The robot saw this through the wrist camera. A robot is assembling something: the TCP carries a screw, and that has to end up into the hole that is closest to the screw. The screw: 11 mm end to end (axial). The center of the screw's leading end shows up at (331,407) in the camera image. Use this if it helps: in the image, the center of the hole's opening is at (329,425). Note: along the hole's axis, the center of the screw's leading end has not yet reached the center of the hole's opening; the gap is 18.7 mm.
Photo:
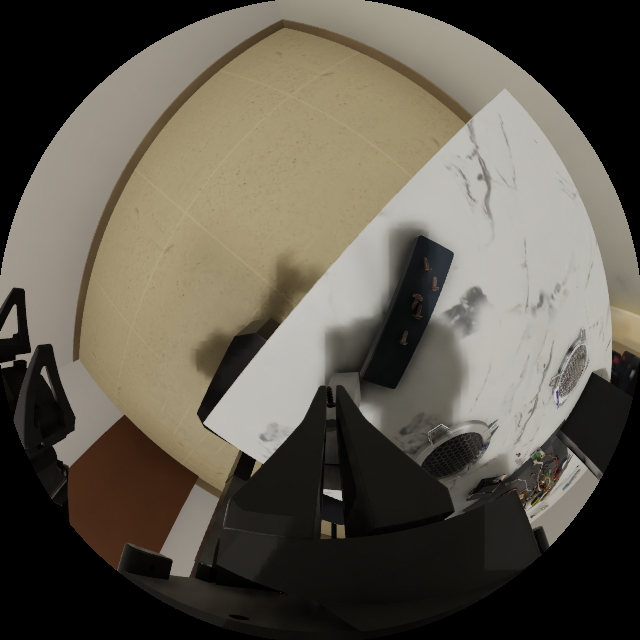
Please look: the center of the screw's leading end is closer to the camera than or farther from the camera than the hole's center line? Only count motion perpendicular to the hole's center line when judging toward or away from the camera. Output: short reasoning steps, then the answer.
Leading end at (331,407), hole at (329,425)
Gap along the axis ≈ 18.7 mm
Pushed straight in, it lands at (335,432)
Its miss has a component of 8.3 px closer to the camera
Scale that way ≈ 1.15 px/mm
Offset = 8.3 / 1.15 = 7.2 mm
So: closer
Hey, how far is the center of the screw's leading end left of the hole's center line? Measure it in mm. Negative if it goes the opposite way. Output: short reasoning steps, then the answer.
Leading end at (331,407), hole at (329,425)
Gap along the axis ≈ 18.7 mm
Pushed straight in, it lands at (335,432)
Its miss has a component of 4.8 px right
Scale that way ≈ 1.77 px/mm
Offset = 4.8 / 1.77 = 2.7 mm
So: -2.7
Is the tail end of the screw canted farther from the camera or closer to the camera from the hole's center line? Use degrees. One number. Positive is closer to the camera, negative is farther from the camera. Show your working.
If it were straight, the screw would be seen about 53° from end-on
It's seen about 73° from end-on
Its tail end leans 73 - 53 = 20° farther from the camera, so its leading end points closer to the camera
So: -20
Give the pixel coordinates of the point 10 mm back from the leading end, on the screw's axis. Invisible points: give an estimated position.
(328,388)
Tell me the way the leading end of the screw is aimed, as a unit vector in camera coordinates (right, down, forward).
[0.14, 0.99, -0.09]
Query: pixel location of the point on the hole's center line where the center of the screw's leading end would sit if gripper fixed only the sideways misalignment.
(325,400)
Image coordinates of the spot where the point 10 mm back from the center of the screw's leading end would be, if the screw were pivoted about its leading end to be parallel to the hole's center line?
(328,391)
